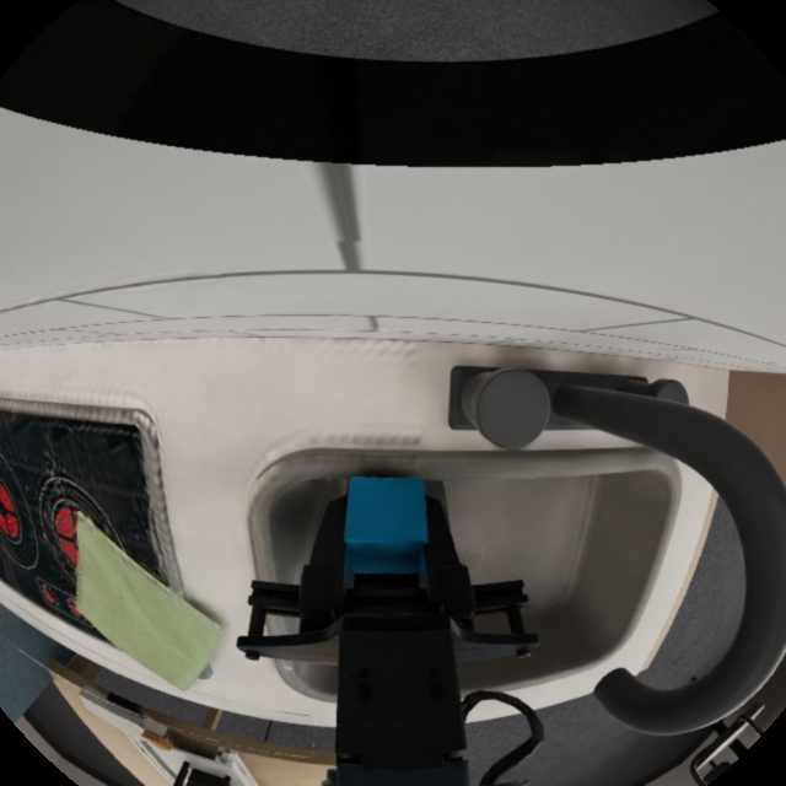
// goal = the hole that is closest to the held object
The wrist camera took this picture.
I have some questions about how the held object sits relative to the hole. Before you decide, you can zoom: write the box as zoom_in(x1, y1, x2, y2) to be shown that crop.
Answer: zoom_in(280, 430, 500, 650)
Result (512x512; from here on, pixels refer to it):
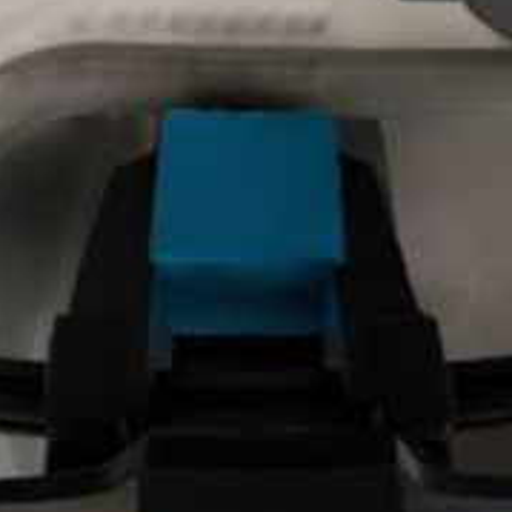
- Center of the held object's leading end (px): [243, 265]
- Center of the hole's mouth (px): [276, 284]
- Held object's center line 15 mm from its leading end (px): [247, 226]
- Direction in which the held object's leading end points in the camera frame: [-0.06, 0.79, 0.61]
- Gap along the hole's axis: 6 mm
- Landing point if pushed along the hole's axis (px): [241, 282]
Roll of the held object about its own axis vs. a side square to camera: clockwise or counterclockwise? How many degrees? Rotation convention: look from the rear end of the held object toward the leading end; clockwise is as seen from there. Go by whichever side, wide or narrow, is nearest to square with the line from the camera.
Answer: 4° counterclockwise
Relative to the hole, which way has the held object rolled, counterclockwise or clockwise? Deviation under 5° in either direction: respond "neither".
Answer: neither
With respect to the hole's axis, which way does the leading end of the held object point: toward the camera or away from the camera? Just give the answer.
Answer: Away
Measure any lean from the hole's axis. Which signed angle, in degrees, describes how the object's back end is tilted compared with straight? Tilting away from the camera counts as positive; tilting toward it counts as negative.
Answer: -6°
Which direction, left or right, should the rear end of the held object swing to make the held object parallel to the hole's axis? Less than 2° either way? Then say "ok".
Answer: ok
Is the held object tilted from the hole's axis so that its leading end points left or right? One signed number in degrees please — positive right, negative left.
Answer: 0
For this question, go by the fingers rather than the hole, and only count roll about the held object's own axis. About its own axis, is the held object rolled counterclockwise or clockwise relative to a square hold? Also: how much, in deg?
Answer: 2° clockwise
